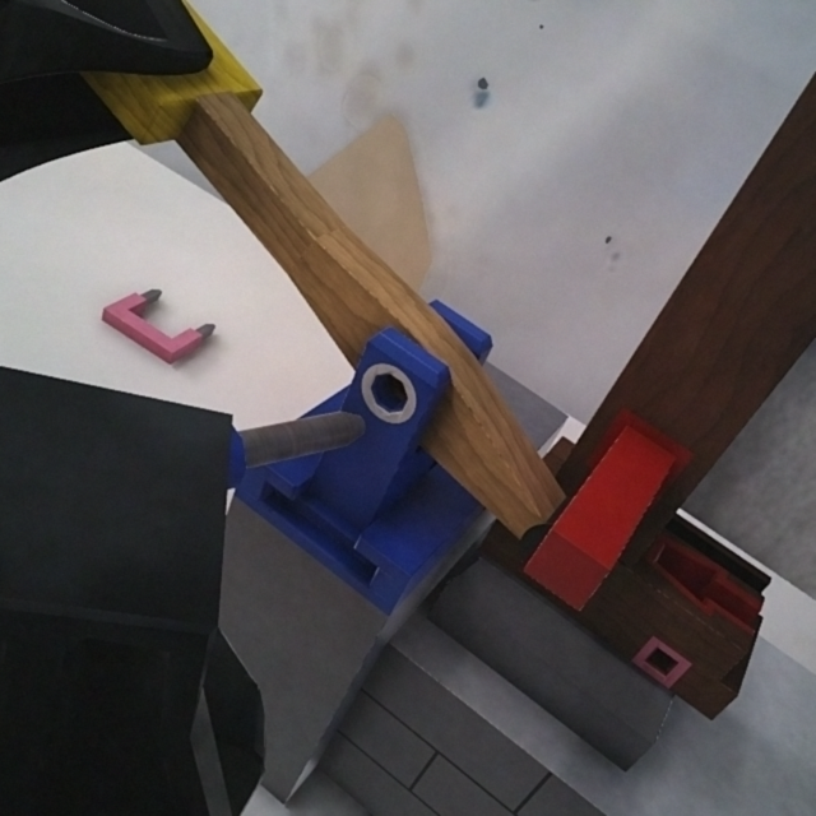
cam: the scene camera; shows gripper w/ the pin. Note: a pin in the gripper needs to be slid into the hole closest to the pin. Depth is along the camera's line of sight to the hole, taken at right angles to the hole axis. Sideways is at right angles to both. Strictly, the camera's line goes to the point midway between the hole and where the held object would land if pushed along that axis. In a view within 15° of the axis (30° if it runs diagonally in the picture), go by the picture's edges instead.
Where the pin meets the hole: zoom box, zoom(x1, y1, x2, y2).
zoom(210, 320, 410, 520)
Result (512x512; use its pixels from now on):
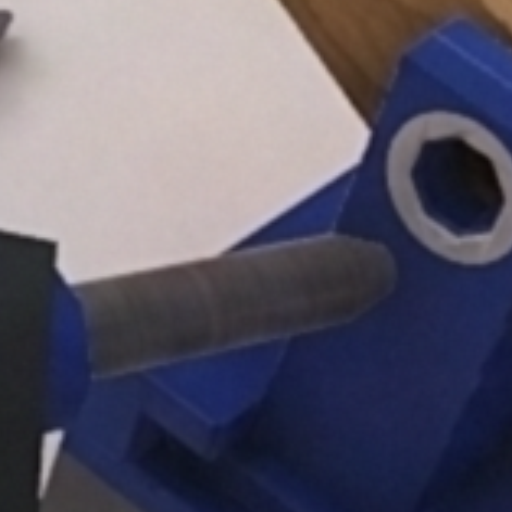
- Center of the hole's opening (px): (456, 188)
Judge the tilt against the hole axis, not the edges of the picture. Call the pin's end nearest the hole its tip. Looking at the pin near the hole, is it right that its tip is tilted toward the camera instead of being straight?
Yes
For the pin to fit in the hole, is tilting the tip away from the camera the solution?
Yes
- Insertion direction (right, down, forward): [0.51, -0.39, 0.76]
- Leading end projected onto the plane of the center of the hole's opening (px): (442, 225)
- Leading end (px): (383, 268)
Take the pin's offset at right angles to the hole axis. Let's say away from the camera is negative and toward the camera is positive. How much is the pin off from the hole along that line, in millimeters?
-4.1 mm
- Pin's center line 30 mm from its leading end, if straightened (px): (173, 423)
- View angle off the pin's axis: 53.4 degrees
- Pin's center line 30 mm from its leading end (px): (91, 329)
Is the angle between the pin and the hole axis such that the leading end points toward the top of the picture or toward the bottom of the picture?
Down
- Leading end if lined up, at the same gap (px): (397, 230)
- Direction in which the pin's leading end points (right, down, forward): [0.75, -0.15, 0.64]
